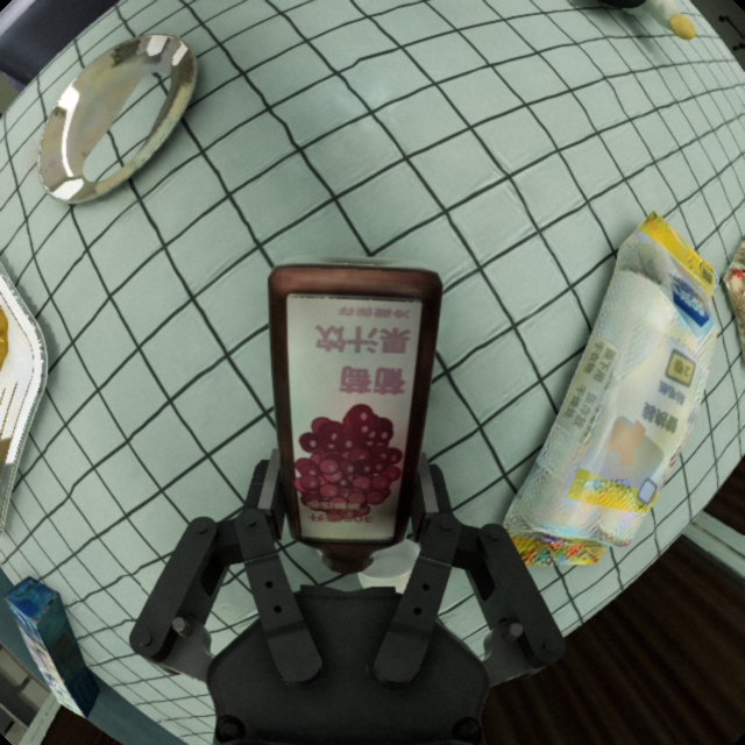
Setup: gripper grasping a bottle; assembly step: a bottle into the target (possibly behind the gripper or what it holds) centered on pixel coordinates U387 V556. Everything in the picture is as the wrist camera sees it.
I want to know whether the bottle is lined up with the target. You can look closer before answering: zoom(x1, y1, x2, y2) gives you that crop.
zoom(240, 370, 480, 610)
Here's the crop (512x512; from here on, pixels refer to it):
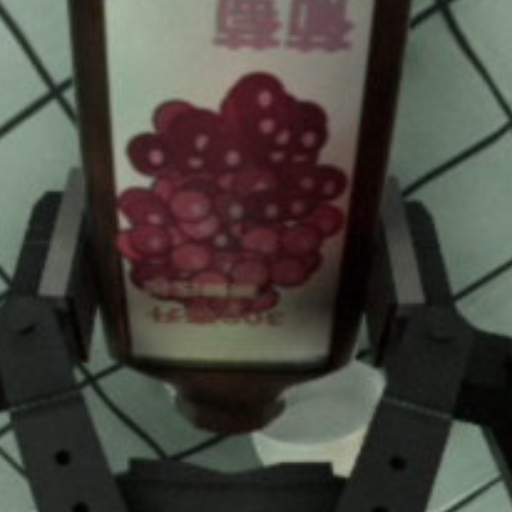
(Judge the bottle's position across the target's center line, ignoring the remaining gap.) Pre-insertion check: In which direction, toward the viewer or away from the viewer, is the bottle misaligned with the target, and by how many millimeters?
Away from the viewer, 4.7 mm
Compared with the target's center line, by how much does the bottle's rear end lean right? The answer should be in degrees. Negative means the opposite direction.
11
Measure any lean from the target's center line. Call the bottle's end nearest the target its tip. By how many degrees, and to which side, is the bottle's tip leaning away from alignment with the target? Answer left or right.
11 degrees, left
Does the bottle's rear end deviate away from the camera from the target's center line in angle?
no
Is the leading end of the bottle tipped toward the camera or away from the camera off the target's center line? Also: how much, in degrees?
away, 18°
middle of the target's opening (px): [316, 398]
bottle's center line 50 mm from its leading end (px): [232, 251]
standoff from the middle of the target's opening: 6.3 mm
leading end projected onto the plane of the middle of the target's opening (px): [234, 405]
